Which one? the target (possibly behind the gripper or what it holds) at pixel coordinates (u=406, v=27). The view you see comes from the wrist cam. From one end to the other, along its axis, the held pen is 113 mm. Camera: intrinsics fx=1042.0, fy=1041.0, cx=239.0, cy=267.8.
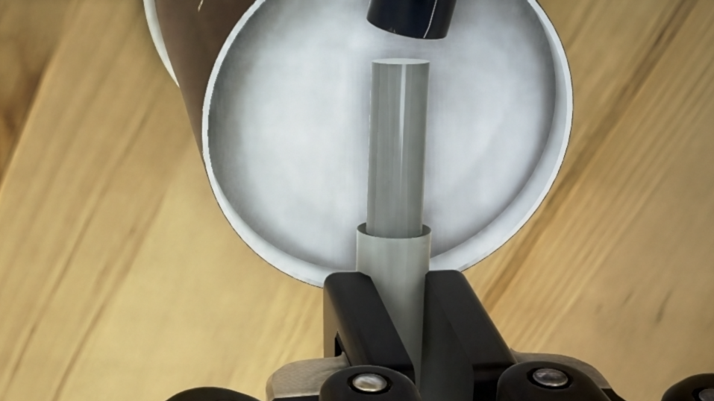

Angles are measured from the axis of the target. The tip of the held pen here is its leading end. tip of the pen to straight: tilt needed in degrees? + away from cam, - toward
-8°
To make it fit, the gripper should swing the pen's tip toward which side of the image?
Right
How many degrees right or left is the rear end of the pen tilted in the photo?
12° right.
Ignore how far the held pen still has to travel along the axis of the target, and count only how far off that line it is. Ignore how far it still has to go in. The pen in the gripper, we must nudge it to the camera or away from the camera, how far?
To the camera, 1.9 mm.
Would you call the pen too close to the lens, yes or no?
No
